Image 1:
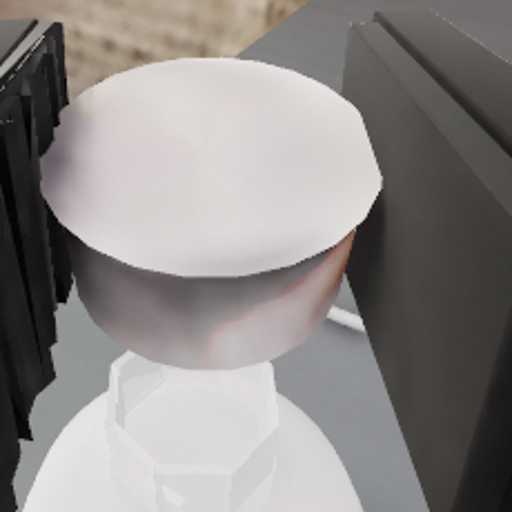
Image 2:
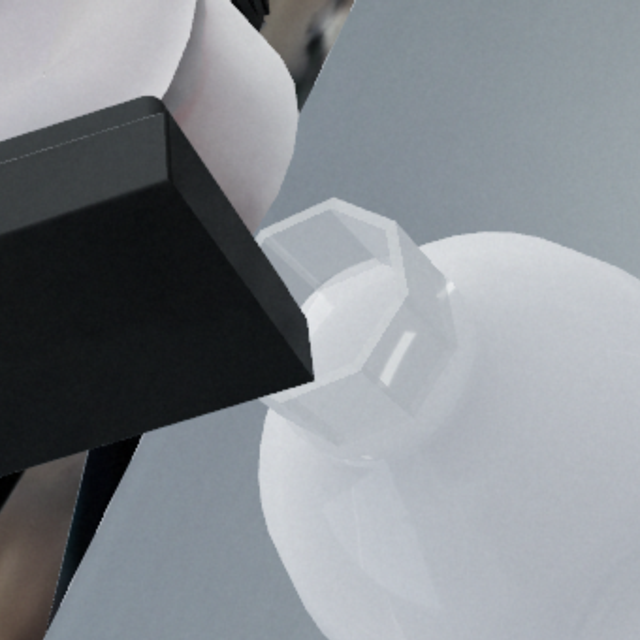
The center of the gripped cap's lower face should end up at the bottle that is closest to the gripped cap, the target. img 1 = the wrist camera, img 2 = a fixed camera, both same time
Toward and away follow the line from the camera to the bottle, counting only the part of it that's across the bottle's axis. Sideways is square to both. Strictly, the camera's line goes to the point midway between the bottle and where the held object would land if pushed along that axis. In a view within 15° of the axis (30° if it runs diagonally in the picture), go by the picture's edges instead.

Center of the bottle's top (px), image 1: (191, 393)
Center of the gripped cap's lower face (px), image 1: (206, 255)
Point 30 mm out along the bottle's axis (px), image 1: (190, 246)
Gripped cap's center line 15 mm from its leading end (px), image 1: (207, 158)
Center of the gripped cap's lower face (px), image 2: (161, 171)
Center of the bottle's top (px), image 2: (308, 297)
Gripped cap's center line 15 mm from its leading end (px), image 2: (48, 78)
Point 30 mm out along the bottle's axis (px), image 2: (146, 148)
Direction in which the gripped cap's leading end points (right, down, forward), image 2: [0.46, 0.36, 0.81]
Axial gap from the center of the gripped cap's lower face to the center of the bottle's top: 28.3 mm
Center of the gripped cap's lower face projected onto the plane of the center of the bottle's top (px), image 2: (312, 308)
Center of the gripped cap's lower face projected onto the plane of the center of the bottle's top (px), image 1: (203, 391)
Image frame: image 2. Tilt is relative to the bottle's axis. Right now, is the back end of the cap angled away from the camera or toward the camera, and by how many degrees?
Away from the camera, 2 degrees
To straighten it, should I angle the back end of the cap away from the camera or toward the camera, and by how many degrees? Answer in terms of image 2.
Toward the camera, 2 degrees
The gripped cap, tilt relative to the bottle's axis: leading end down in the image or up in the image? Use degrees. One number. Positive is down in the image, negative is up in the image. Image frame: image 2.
-2
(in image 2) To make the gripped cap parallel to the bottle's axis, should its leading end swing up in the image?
No
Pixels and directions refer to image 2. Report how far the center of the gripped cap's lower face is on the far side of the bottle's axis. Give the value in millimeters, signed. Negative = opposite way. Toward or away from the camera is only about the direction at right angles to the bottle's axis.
-1.7
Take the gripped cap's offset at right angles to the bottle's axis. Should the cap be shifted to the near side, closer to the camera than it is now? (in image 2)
No
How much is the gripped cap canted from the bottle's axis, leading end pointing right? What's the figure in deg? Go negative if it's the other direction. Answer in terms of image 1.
0
